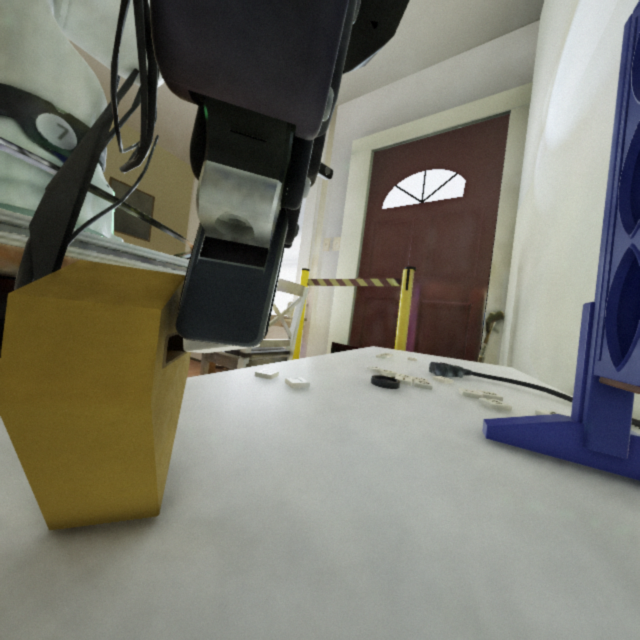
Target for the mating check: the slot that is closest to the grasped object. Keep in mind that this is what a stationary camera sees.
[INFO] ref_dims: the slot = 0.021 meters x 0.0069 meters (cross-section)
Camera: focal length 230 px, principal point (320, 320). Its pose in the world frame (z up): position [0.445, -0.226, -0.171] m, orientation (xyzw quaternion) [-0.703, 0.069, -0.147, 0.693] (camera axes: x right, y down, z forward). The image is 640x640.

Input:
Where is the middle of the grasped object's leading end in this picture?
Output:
(193, 344)

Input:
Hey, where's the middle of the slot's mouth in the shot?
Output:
(178, 345)

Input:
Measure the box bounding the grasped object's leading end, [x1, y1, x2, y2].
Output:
[180, 333, 203, 353]

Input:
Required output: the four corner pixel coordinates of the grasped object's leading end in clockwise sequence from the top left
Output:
(180, 333), (203, 339), (203, 353), (181, 351)

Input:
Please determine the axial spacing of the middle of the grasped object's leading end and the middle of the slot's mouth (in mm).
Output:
4

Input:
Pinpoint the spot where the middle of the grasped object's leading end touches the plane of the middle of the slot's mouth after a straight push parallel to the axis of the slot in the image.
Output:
(178, 343)

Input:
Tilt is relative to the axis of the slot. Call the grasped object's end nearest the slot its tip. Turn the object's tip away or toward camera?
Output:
toward

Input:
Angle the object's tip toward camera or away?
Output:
toward

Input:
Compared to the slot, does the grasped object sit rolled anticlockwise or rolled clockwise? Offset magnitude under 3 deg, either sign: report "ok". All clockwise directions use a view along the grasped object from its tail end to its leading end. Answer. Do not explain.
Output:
clockwise

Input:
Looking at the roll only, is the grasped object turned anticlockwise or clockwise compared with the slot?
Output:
clockwise

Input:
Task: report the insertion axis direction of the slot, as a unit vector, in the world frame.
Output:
[-1.00, 0.00, 0.00]

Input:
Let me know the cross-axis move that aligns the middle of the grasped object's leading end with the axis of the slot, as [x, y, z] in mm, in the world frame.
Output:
[0.0, 0.2, -0.4]

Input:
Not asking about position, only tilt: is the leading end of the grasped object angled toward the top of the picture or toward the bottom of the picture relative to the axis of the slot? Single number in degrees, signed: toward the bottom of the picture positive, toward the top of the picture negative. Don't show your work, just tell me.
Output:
11

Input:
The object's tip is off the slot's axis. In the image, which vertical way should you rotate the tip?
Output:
Up

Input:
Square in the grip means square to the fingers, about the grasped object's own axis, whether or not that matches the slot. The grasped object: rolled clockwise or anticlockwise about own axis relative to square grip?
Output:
clockwise

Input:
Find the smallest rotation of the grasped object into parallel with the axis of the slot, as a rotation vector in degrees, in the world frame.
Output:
[0, 12, 6]
